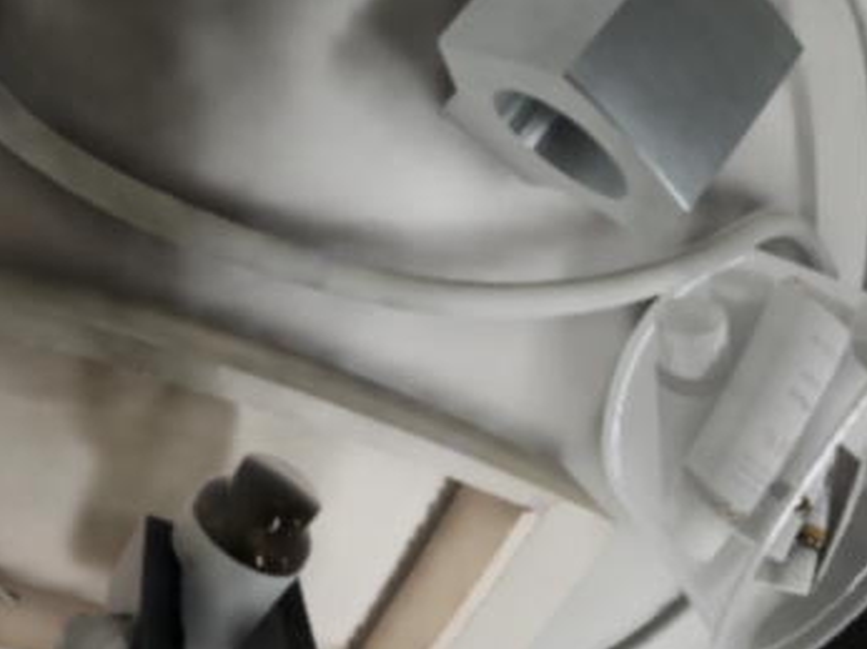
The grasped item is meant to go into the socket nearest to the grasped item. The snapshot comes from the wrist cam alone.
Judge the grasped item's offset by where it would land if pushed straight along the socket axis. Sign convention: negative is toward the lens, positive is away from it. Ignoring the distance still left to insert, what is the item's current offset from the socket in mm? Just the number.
-5.9

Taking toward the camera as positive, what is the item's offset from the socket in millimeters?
5.9 mm

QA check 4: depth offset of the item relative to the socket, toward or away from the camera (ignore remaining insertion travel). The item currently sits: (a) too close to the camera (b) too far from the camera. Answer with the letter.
a

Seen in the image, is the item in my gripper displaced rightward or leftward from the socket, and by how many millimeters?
Leftward, 1.9 mm
